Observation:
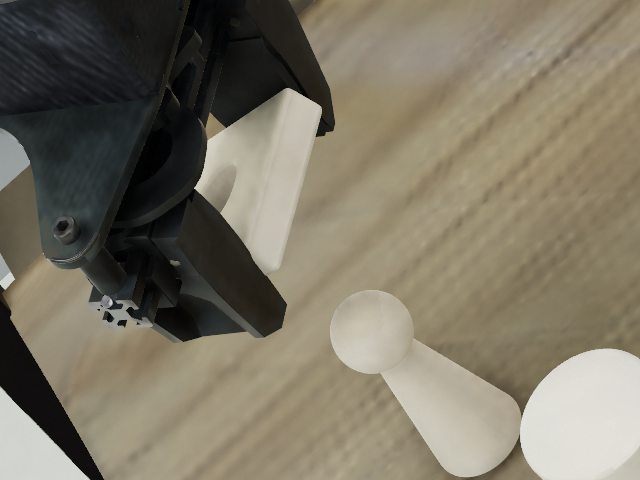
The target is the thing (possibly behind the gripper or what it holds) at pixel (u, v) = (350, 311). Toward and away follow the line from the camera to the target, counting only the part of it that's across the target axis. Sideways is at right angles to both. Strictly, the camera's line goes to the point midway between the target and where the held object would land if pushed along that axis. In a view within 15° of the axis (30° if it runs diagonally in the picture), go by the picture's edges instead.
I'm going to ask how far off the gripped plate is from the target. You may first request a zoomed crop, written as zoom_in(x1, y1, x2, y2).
zoom_in(70, 50, 450, 430)
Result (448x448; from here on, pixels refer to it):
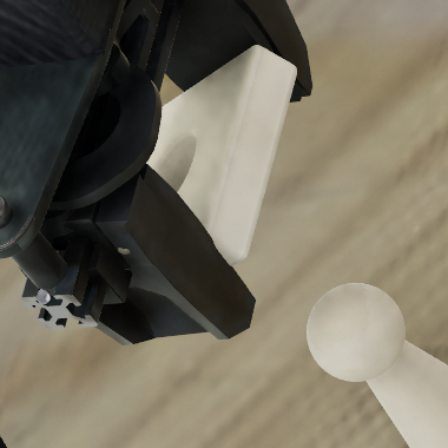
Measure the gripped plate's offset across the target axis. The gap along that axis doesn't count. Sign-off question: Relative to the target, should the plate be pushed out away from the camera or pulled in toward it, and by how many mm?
In toward the camera, 6.1 mm
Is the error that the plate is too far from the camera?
Yes
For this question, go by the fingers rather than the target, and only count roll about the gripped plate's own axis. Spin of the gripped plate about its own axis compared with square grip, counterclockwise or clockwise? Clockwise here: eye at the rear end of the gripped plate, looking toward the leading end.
clockwise
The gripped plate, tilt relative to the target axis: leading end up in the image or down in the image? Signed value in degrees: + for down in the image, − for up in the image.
-14
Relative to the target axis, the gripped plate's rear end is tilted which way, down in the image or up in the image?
down
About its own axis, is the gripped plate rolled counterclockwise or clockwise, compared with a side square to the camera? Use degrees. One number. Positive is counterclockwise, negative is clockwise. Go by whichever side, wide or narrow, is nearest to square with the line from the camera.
32
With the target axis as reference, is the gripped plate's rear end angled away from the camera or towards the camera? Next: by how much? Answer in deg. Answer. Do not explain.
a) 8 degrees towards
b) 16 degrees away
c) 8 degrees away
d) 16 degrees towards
b
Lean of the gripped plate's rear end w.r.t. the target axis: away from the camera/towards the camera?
away
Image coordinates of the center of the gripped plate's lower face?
[211, 199]
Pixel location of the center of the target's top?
[330, 307]
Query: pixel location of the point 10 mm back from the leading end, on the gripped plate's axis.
[168, 176]
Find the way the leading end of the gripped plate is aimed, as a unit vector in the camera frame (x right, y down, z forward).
[0.80, 0.44, 0.40]
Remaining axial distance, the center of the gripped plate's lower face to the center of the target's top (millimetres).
36.3 mm
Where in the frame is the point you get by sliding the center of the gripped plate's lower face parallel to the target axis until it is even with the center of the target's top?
[313, 296]
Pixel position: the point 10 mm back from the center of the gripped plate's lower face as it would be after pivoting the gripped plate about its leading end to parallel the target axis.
[181, 170]
